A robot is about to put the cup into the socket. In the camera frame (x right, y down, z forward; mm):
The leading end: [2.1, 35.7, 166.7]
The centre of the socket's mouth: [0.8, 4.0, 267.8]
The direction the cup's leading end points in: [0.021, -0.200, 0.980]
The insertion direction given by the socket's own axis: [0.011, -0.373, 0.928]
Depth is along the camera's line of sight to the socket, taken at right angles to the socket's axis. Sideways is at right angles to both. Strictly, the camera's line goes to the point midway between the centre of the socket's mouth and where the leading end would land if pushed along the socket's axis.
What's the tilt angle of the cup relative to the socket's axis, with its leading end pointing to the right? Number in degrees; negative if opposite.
1
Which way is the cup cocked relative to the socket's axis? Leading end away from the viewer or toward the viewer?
Away
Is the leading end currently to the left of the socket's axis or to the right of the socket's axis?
Right
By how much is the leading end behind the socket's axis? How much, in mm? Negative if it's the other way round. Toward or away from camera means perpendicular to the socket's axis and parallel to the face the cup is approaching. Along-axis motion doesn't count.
-8
